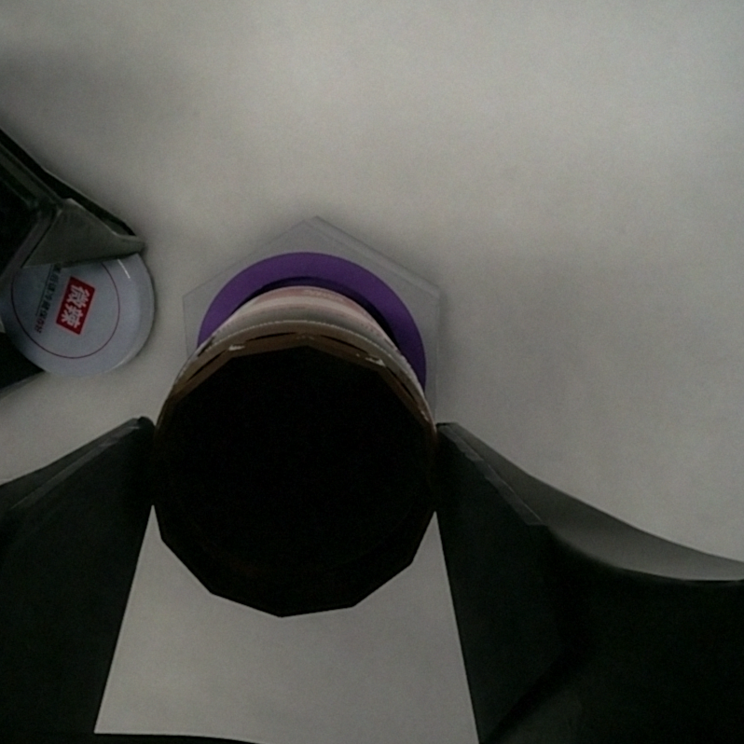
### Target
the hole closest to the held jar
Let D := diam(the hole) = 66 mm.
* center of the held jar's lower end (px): [301, 379]
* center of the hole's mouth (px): [307, 370]
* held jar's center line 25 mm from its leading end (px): [300, 396]
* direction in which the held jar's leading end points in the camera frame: [0.00, -0.19, 0.98]
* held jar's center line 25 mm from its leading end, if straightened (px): [283, 403]
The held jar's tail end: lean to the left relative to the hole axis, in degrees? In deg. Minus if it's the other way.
-11
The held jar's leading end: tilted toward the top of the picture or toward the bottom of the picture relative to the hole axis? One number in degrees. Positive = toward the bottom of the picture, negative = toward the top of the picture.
6
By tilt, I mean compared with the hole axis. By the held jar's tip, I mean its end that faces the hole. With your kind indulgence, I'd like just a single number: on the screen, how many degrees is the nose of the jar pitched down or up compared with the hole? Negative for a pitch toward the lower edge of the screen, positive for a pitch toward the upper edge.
-6°
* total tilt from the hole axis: 13°
